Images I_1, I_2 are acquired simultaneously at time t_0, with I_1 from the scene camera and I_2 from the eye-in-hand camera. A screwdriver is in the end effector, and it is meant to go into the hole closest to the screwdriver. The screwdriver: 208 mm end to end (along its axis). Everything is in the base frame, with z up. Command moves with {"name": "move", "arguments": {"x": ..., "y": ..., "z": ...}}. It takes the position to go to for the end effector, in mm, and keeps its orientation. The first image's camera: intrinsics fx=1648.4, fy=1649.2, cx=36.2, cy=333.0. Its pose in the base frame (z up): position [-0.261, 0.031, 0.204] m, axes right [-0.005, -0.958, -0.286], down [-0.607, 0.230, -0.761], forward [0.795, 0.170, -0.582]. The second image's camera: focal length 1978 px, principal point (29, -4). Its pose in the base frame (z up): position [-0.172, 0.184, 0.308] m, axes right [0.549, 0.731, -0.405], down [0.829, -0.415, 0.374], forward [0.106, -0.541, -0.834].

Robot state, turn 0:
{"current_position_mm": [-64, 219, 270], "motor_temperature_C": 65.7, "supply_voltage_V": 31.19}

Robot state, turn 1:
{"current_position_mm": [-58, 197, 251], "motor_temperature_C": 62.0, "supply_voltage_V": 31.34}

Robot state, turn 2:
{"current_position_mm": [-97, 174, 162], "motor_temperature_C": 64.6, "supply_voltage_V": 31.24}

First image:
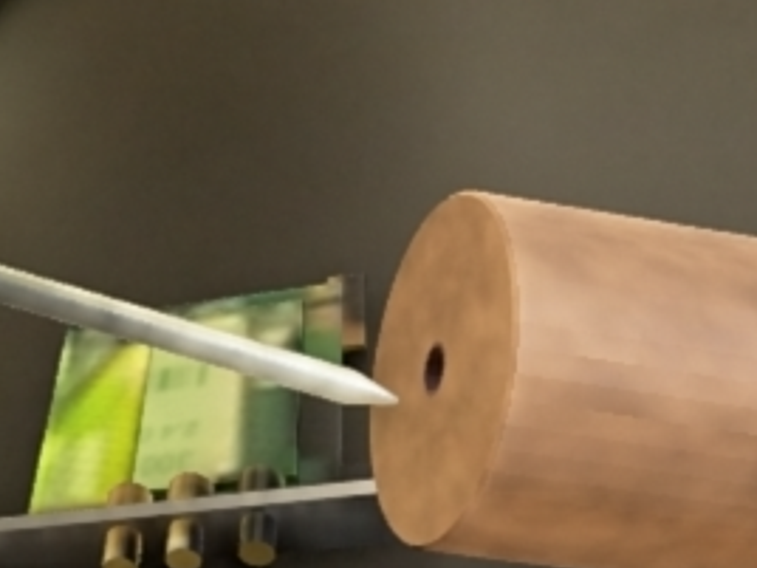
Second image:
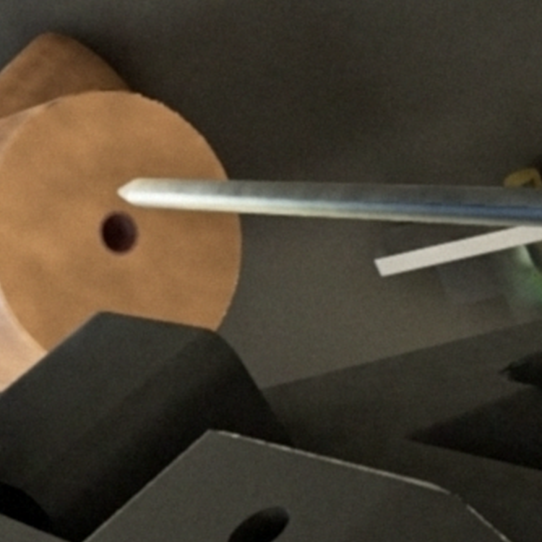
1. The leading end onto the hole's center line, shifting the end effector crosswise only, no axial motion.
{"name": "move", "arguments": {"x": -91, "y": 174, "z": 163}}

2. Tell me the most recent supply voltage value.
31.24 V

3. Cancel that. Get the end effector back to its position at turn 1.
{"name": "move", "arguments": {"x": -58, "y": 197, "z": 251}}
